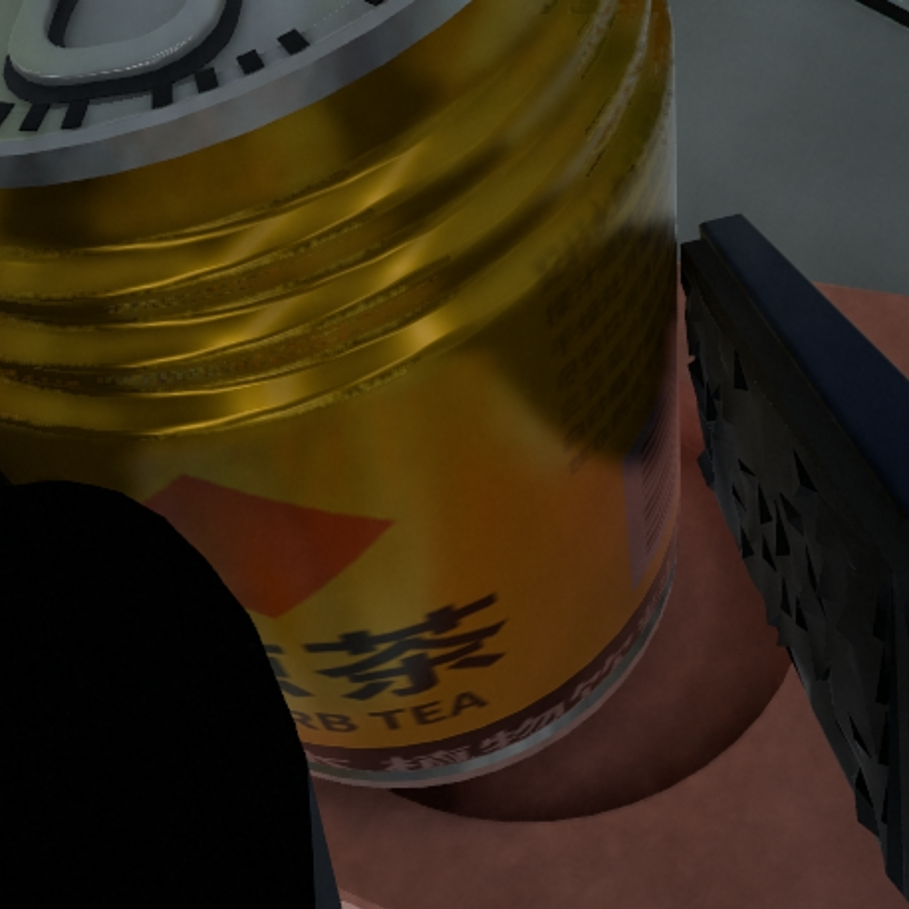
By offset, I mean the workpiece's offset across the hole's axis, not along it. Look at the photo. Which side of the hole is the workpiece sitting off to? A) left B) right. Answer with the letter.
A
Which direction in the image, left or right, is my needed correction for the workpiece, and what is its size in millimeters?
Right, 12.8 mm
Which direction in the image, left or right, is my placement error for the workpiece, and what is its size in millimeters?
Left, 12.8 mm
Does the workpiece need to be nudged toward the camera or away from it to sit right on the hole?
Toward it
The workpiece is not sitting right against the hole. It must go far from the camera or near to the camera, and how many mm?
Near to the camera, by 3.5 mm.
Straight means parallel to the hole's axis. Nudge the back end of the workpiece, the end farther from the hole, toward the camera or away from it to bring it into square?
Away from it
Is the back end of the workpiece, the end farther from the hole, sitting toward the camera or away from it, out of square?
Toward the camera
